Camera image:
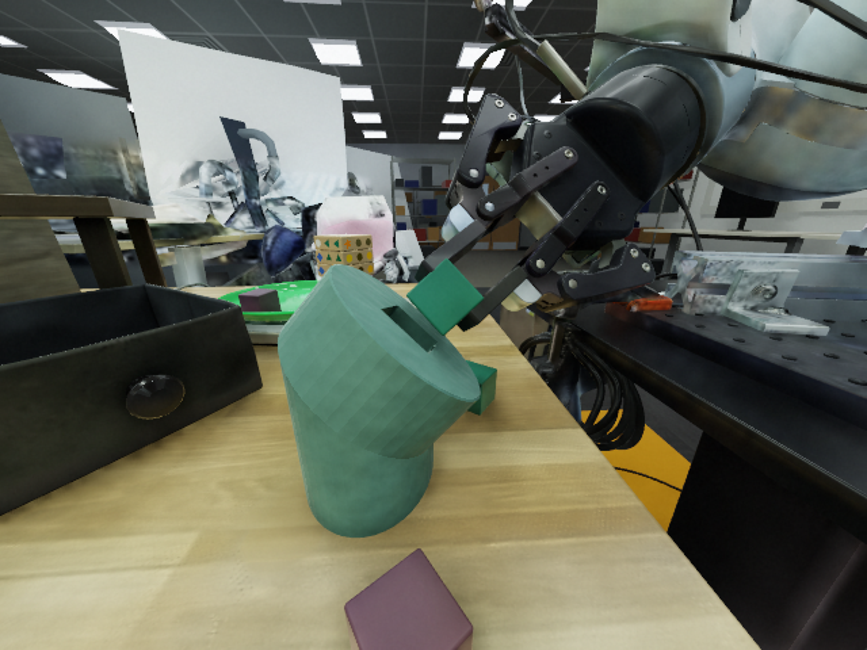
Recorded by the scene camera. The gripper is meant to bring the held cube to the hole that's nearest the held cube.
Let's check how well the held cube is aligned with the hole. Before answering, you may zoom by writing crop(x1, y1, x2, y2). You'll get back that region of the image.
crop(310, 250, 470, 410)
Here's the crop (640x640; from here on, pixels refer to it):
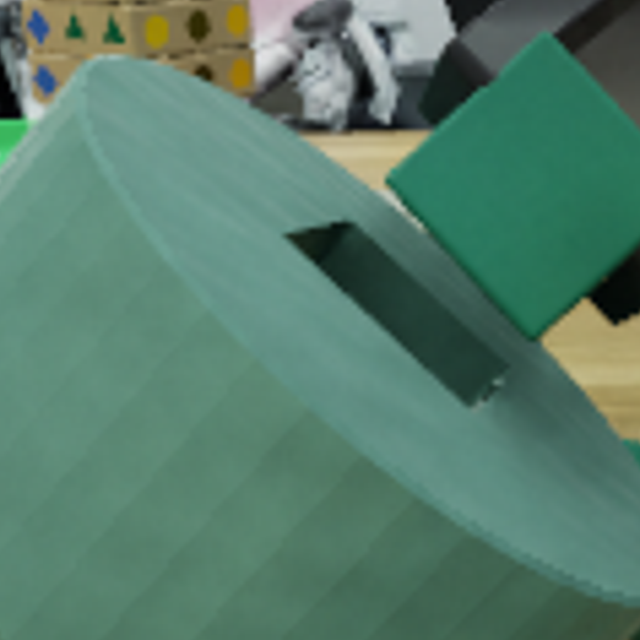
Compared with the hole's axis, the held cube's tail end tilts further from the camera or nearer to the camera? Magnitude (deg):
Further, 11 degrees
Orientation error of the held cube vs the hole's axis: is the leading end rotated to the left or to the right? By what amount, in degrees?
Left, 6 degrees
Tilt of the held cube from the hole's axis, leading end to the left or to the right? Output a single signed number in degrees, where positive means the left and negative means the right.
6
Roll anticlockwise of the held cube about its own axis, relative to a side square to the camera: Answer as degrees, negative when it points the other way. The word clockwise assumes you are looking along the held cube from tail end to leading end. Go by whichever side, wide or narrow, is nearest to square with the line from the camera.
-4
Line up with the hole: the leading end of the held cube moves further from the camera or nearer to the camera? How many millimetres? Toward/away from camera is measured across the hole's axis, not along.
Unclear from this view: probably between 7.0 mm nearer and 5.0 mm further. A closer look or another angle would help.
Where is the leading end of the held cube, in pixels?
[460, 267]
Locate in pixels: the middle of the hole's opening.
[406, 307]
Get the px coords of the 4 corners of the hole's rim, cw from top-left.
[280, 233], [350, 219], [510, 367], [475, 415]
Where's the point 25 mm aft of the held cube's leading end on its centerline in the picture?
[610, 130]
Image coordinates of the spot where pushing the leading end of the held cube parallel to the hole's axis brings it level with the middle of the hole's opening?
[420, 311]
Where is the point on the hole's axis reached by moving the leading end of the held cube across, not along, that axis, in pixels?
[447, 262]
